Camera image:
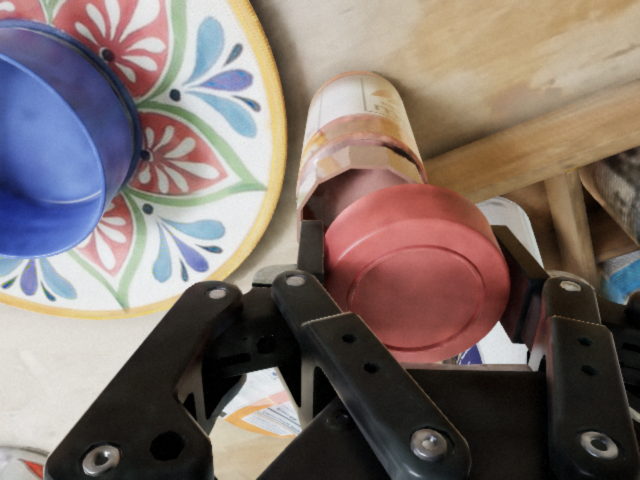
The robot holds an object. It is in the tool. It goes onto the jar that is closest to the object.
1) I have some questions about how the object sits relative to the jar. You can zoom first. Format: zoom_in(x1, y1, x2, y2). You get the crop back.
zoom_in(220, 70, 590, 440)
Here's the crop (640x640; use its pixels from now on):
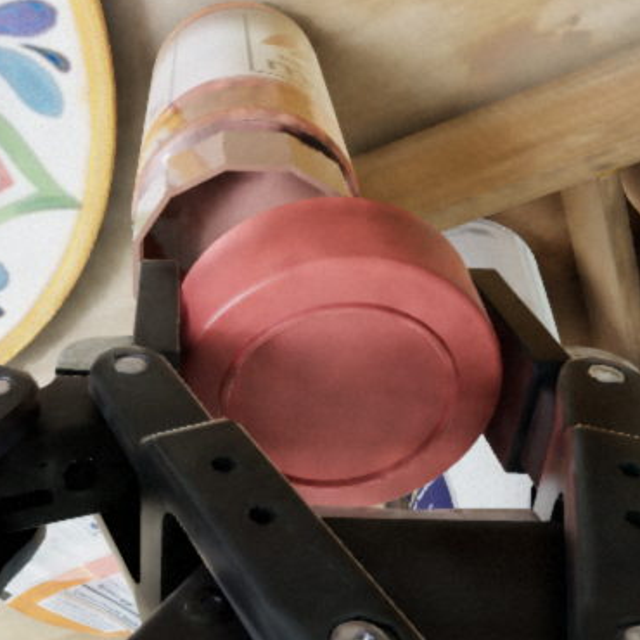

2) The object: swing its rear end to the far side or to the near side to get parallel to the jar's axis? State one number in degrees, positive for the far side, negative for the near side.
0

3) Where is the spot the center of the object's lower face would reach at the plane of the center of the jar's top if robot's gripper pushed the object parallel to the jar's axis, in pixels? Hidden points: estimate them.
(308, 275)

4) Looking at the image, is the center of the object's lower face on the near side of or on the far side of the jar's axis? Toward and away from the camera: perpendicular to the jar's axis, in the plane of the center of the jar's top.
Far side

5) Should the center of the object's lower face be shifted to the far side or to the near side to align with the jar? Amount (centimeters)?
Near side, 0.3 cm

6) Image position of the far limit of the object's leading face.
(336, 442)

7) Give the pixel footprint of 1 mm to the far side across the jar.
4.1

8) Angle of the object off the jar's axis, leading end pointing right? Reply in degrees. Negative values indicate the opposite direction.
-1

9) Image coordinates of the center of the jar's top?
(250, 273)

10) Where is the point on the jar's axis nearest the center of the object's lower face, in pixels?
(256, 329)

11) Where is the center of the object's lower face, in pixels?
(321, 332)

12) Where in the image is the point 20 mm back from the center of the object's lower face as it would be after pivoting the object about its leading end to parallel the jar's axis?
(336, 402)

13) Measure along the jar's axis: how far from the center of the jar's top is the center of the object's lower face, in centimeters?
2.0 cm
